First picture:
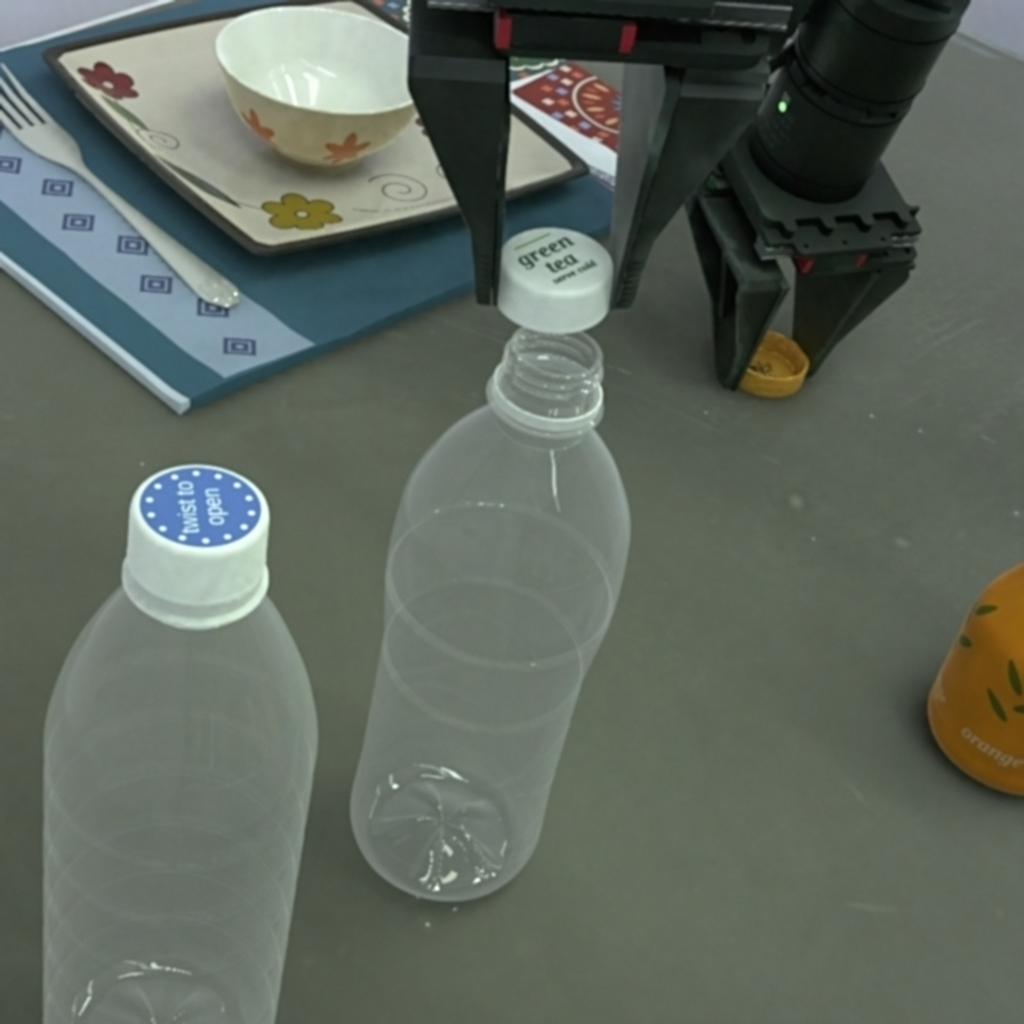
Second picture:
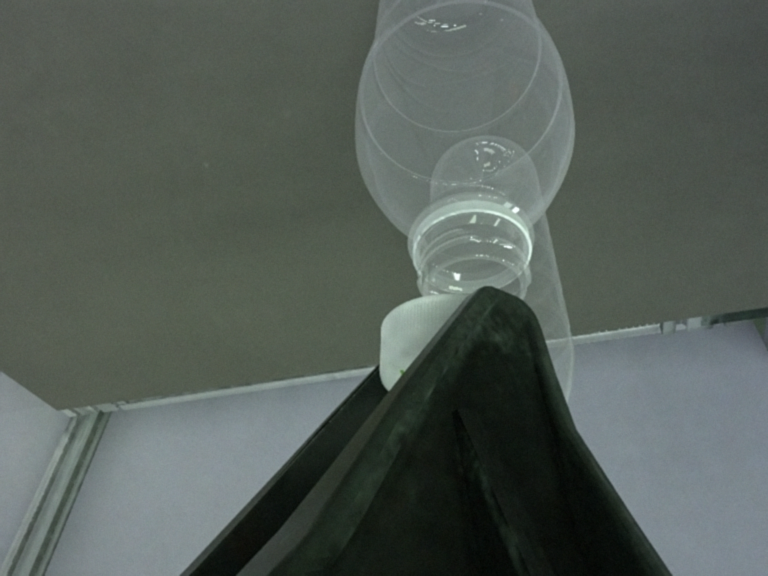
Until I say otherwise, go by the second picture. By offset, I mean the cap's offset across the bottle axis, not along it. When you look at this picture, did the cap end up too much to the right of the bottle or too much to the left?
left
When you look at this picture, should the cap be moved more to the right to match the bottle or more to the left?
right
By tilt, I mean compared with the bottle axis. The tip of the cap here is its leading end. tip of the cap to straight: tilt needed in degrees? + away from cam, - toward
+6°
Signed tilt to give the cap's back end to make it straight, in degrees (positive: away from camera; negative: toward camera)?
-6°
